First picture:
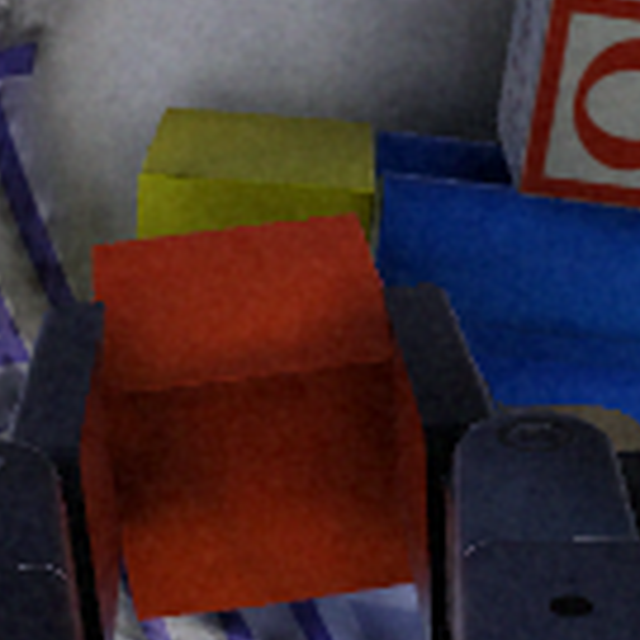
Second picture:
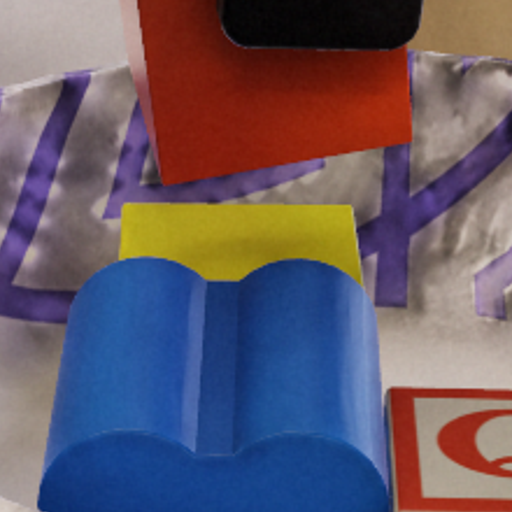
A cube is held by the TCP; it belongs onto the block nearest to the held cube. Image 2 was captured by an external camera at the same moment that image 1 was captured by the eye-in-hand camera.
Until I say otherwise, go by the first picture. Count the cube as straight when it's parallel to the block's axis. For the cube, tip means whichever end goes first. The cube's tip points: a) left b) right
a
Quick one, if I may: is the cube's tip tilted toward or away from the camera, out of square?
Toward
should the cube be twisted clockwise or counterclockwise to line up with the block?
clockwise
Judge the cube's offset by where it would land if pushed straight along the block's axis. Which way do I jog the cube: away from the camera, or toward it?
away
